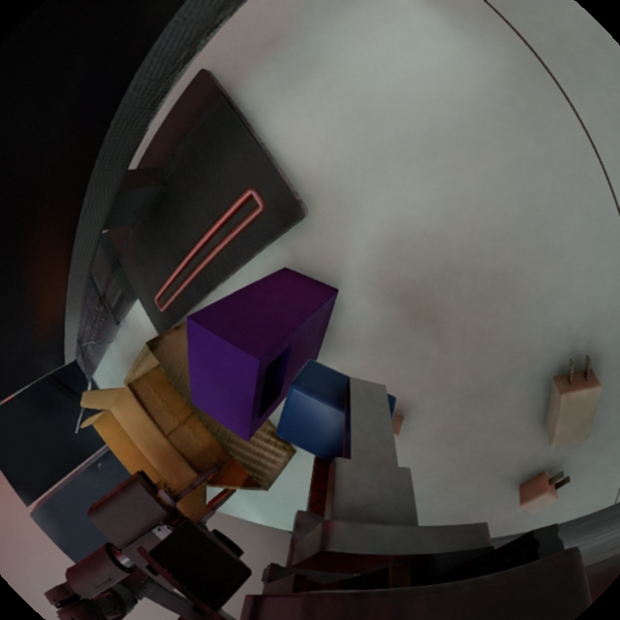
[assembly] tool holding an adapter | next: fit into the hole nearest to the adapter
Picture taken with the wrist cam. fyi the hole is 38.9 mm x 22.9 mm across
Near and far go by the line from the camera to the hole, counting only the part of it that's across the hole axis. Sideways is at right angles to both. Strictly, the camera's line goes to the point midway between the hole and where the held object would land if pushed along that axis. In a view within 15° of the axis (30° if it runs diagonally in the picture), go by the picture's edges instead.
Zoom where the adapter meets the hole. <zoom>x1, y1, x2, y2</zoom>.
<zoom>210, 340, 360, 490</zoom>
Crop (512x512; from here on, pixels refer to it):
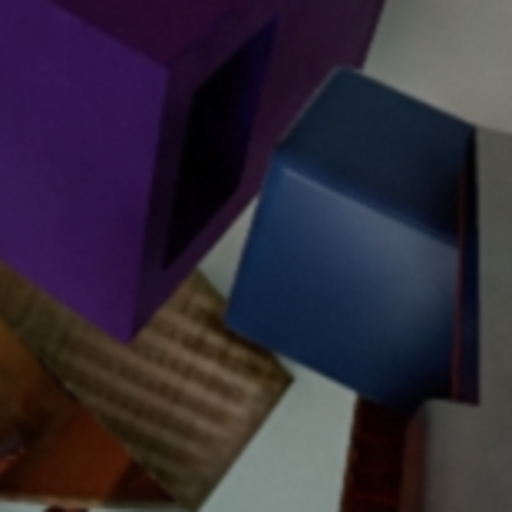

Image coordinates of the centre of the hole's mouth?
(218, 148)

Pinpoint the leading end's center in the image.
(268, 194)

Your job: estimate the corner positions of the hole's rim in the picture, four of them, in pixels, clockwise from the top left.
(192, 93), (282, 8), (238, 188), (161, 275)

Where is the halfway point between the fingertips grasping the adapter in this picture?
(466, 272)

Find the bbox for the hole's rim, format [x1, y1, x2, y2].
[161, 8, 282, 275]

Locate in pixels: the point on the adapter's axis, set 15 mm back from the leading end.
(370, 244)

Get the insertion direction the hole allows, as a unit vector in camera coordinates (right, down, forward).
[-0.87, -0.40, 0.28]

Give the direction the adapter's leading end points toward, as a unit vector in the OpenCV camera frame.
[-0.89, -0.39, 0.23]

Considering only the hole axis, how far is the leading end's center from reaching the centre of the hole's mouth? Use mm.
11.5 mm

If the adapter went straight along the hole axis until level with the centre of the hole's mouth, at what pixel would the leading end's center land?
(196, 154)

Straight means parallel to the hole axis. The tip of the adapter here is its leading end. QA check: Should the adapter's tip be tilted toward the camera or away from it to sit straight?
The tip should be tilted 3° away from the camera.

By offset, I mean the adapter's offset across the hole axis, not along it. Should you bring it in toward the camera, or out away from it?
Out away from it

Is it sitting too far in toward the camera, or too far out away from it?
Too far in toward the camera

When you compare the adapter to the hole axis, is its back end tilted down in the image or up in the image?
up

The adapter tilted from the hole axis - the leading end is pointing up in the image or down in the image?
down

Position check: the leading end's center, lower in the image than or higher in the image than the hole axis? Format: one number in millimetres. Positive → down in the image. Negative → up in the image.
2.2

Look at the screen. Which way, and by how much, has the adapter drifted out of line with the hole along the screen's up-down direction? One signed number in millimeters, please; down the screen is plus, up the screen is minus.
+2.2 mm

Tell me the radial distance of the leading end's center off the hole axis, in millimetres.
8.2
